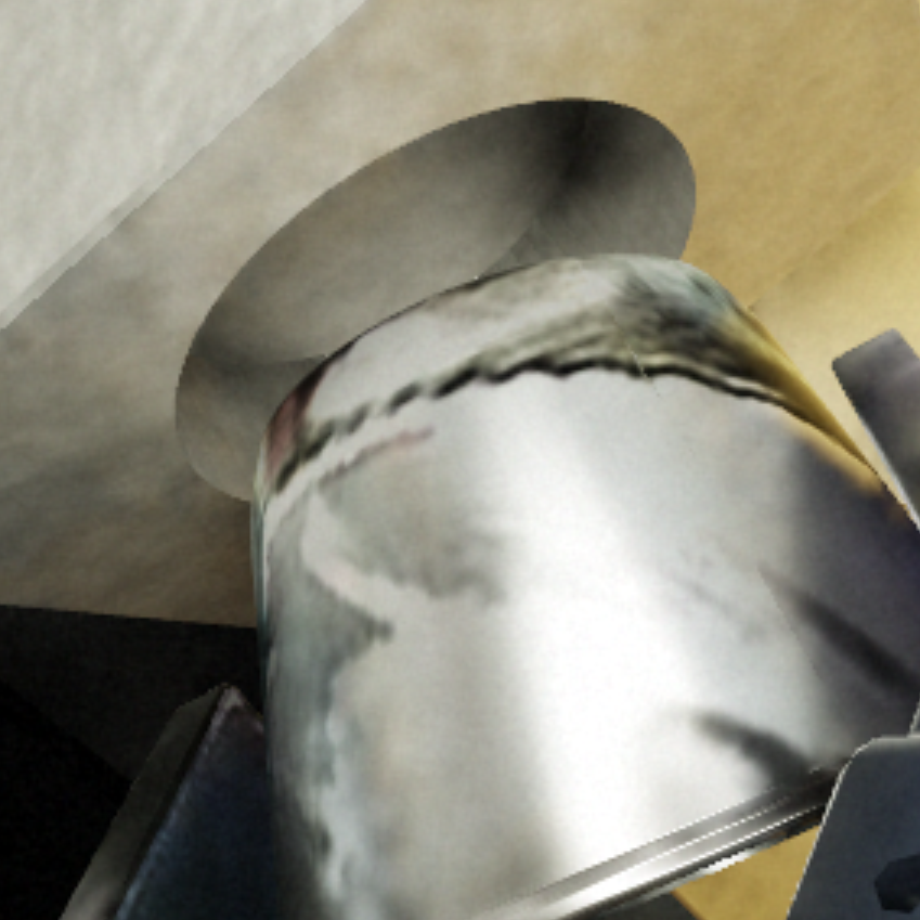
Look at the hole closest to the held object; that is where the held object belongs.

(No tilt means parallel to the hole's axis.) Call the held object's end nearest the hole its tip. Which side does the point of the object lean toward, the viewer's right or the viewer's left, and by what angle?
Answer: The viewer's right, 11°
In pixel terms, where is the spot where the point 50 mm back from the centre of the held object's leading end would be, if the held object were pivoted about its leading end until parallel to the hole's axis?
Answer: (749, 768)
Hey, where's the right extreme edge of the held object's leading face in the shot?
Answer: (723, 295)
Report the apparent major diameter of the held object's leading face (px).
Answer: 493 px
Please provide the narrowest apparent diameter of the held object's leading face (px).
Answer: 205 px
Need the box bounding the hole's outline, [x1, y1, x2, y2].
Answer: [174, 98, 694, 506]
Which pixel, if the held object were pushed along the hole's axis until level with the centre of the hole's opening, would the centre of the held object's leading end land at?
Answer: (458, 326)
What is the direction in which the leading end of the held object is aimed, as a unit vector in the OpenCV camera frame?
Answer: [-0.36, -0.83, 0.42]
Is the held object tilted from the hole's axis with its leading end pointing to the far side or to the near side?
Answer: near side
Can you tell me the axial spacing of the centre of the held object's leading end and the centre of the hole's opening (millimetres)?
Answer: 10.4 mm
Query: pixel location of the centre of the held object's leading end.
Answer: (500, 390)
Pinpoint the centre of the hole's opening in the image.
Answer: (459, 326)
